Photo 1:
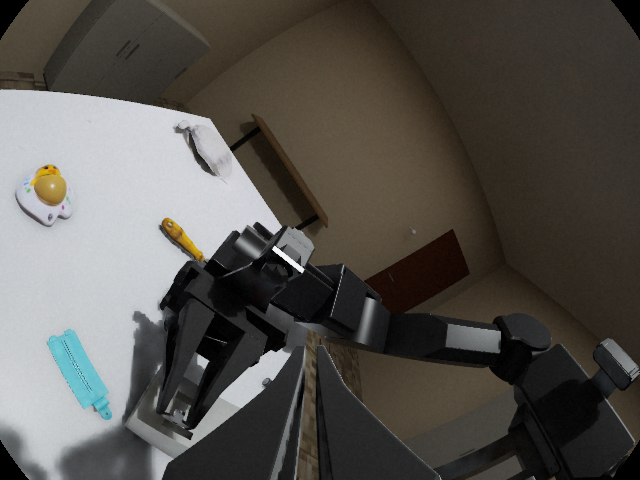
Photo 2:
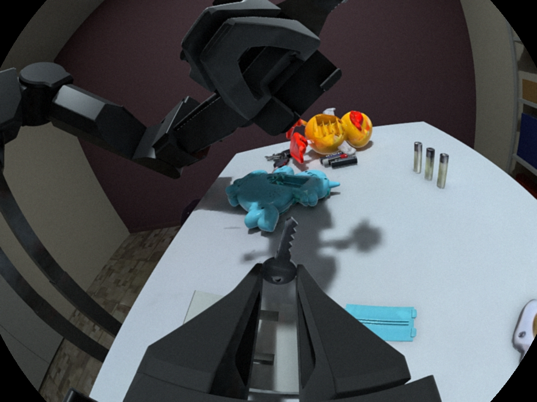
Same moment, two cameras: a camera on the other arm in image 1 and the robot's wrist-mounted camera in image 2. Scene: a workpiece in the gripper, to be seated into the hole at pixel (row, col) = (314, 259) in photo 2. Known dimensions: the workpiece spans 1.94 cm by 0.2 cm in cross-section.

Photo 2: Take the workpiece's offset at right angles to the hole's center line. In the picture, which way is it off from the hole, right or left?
right
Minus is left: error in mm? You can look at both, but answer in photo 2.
8 mm
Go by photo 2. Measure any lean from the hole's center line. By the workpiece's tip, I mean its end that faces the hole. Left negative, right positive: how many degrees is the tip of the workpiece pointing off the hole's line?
-6°
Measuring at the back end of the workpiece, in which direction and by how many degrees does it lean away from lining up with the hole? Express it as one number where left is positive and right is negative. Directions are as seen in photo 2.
-6°
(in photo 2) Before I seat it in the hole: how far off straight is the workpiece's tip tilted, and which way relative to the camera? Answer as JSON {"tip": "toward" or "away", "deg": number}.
{"tip": "toward", "deg": 14}
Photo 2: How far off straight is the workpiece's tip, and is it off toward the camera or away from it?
14°, toward the camera
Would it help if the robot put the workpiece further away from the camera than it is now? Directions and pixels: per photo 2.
No
